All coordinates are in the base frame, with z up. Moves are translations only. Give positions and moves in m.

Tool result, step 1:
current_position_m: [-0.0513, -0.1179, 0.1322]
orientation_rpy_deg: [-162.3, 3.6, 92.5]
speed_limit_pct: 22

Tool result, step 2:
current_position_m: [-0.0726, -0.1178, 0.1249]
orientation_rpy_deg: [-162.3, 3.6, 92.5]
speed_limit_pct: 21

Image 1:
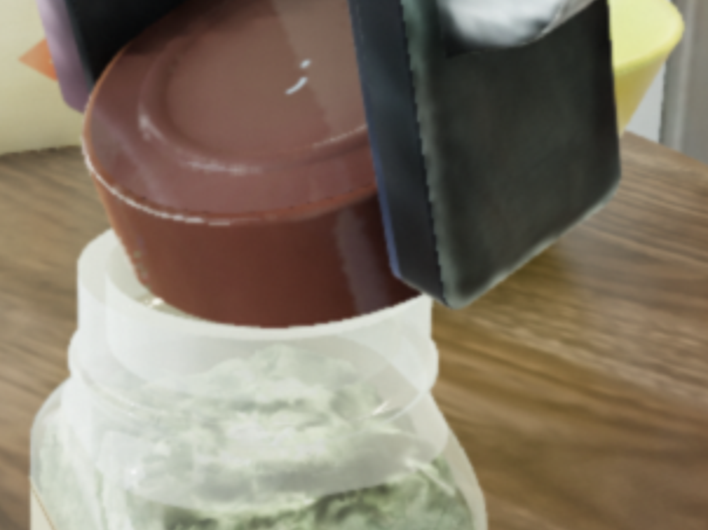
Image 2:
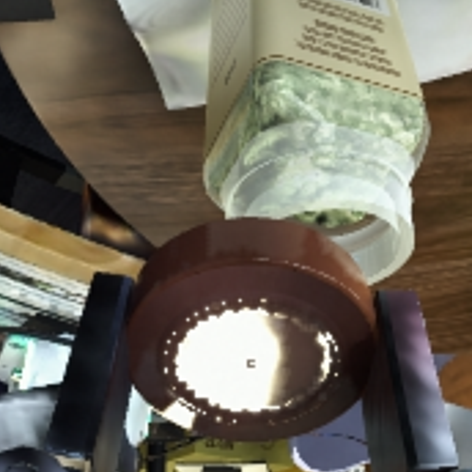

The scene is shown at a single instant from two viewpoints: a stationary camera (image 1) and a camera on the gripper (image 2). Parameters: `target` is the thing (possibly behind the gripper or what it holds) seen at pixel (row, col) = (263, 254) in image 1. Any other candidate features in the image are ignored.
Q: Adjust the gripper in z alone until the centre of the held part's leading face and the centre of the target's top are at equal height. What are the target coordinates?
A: [-0.0726, -0.1178, 0.1092]
